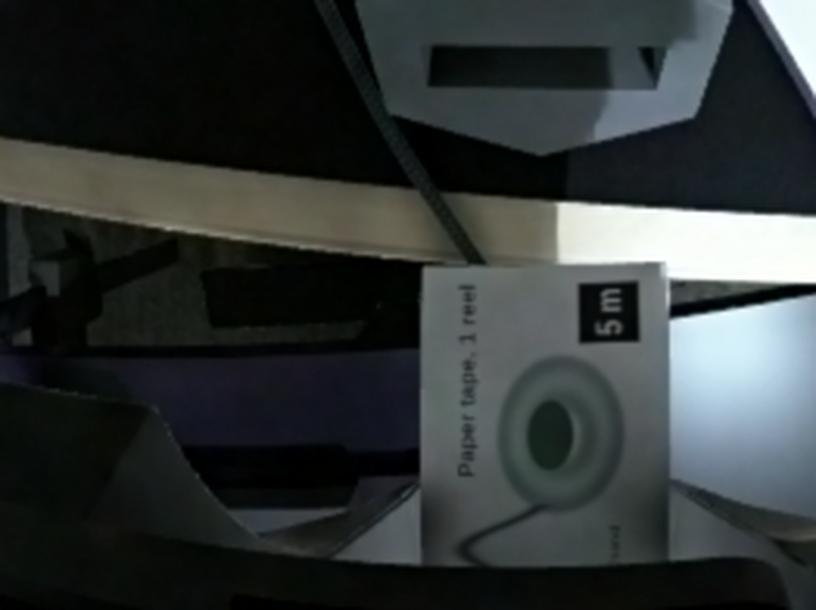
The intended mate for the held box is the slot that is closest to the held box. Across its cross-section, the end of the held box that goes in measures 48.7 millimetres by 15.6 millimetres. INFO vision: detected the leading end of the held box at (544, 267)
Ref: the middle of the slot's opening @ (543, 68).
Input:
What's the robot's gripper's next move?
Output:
Tilt the held box's tail end 13° toward the viewer, pivoting on its leading end. Shift the held box 0.5 mm to the left and 18.8 mm toward the viewer. Then guide it straight in.
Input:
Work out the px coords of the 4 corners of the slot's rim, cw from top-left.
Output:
(418, 44), (668, 47), (656, 90), (427, 87)
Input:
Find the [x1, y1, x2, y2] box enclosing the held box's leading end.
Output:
[420, 260, 667, 270]
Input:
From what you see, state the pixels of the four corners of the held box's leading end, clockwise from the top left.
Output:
(420, 263), (667, 260), (657, 268), (432, 270)
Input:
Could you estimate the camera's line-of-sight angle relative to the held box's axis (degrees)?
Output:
84°
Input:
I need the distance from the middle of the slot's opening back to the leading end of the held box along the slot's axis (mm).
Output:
36.5 mm
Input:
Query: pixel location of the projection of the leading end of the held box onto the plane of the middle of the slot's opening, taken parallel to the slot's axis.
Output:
(545, 113)
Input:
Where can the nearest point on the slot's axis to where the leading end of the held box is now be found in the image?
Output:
(542, 235)
